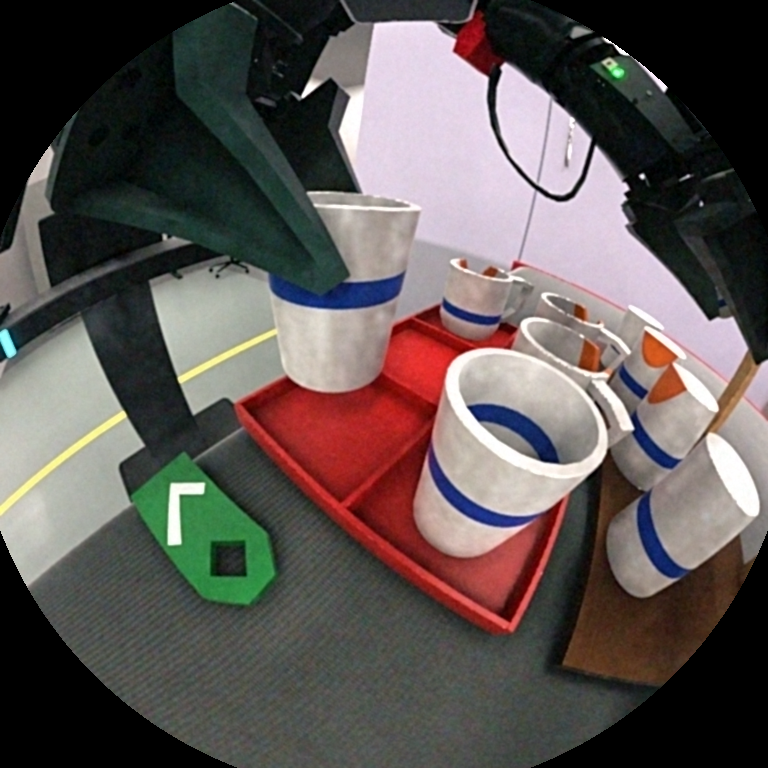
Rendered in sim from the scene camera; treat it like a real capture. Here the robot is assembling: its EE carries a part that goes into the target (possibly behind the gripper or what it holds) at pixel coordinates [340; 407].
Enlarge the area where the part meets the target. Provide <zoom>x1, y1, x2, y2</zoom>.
<zoom>90, 120, 550, 580</zoom>
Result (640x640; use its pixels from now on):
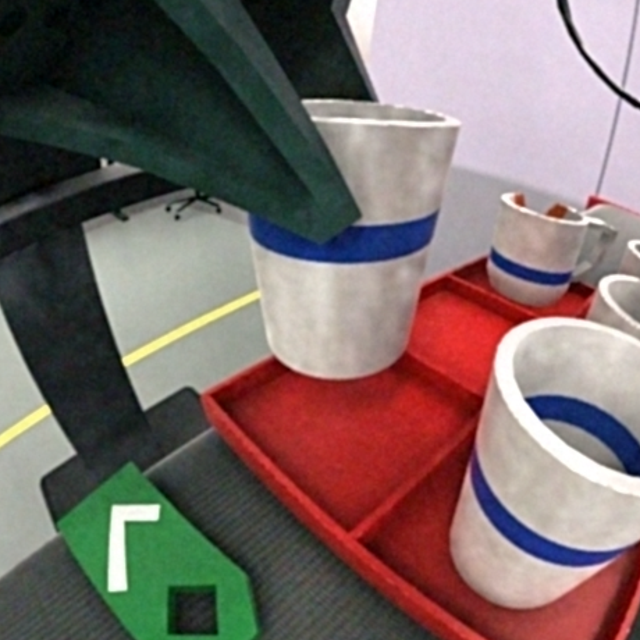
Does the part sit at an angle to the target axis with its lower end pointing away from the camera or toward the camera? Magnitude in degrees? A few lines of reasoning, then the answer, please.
If it were straight, the part would be seen about 56° from end-on
It's seen about 53° from end-on
Its back end leans 56 - 53 = 3° toward the camera, so its lower end points away from the camera
Final answer: 3° away
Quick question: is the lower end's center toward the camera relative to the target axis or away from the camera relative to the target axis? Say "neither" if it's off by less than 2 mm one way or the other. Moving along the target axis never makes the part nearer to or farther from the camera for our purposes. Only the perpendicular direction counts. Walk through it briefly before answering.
Lower end at (337, 330), target at (349, 399)
Gap along the axis ≈ 30.2 mm
Pushed straight in, it lands at (338, 400)
Its miss has a component of 0.9 px toward the camera
Scale that way ≈ 1.92 px/mm
Offset = 0.9 / 1.92 = 0.5 mm
Final answer: neither
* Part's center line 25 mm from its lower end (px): (340, 258)
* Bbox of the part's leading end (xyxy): [268, 292, 407, 380]
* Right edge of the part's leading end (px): (407, 332)
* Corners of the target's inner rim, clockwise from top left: (208, 394), (352, 320), (490, 401), (348, 533)
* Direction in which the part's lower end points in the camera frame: [-0.13, 0.74, 0.66]
